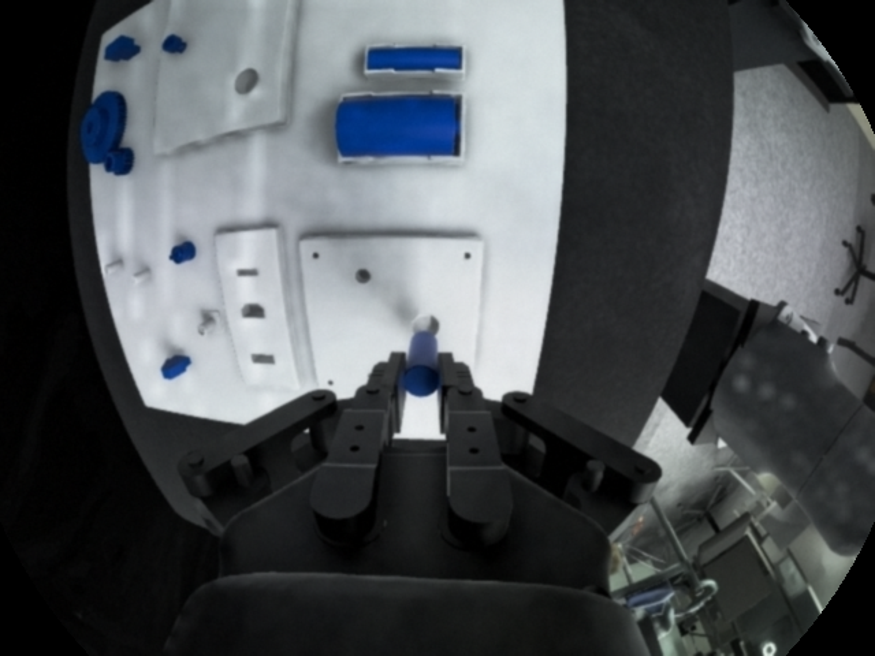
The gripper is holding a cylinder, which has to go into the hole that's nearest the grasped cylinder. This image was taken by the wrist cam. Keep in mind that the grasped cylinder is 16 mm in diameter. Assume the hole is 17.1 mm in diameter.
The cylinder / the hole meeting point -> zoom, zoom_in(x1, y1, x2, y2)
zoom_in(330, 270, 480, 420)
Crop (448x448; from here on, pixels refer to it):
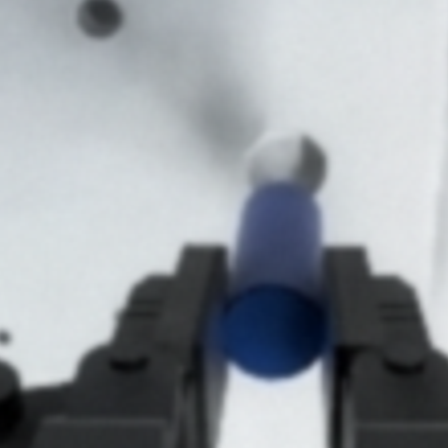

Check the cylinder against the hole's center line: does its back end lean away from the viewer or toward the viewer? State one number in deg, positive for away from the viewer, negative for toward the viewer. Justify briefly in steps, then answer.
Leading end at (281, 220)
30 mm back along its center line: (276, 283)
If it were straight, that would be at (277, 302)
The difference has a component of 18.9 px toward the viewer
At about 5.14 px/mm, that's 18.9 / 5.14 = 3.7 mm
Its back end leans asin(3.7 / 30) = 7° that way, so its leading end points away from the viewer
Answer: -7

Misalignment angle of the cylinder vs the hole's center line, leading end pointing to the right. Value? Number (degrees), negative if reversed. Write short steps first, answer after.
Leading end at (281, 220)
30 mm back along its center line: (276, 283)
If it were straight, that would be at (277, 302)
The difference has a component of 1.6 px to the left
At about 5.98 px/mm, that's 1.6 / 5.98 = 0.3 mm
Its back end leans asin(0.3 / 30) = 1° that way, so its leading end points to the right
Answer: +1

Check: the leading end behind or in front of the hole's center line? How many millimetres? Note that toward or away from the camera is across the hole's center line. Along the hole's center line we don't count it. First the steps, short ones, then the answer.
Leading end at (281, 220), hole at (285, 168)
Gap along the axis ≈ 17.1 mm
Pushed straight in, it lands at (283, 182)
Its miss has a component of 14.4 px away from the viewer
Scale that way ≈ 4.37 px/mm
Offset = 14.4 / 4.37 = 3.3 mm
Answer: Behind, 3.3 mm
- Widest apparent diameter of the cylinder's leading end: 82 px
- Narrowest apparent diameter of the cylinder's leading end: 77 px
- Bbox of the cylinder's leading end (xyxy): [240, 181, 322, 258]
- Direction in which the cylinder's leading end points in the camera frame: [-0.01, -0.30, 0.95]
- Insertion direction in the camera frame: [-0.01, -0.41, 0.91]
